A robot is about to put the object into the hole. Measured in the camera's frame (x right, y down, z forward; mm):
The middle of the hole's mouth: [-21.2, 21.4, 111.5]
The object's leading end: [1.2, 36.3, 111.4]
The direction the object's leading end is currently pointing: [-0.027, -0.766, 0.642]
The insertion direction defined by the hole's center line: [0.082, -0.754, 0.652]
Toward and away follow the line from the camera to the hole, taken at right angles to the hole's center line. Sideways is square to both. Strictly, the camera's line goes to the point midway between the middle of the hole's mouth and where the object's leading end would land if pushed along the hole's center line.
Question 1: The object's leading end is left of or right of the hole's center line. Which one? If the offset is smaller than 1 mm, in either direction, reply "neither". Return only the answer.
Right

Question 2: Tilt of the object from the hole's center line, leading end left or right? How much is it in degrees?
6° left

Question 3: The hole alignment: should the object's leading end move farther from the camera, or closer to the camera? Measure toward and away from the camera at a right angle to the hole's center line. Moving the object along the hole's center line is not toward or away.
Closer

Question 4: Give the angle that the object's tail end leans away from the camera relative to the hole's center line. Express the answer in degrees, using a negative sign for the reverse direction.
0
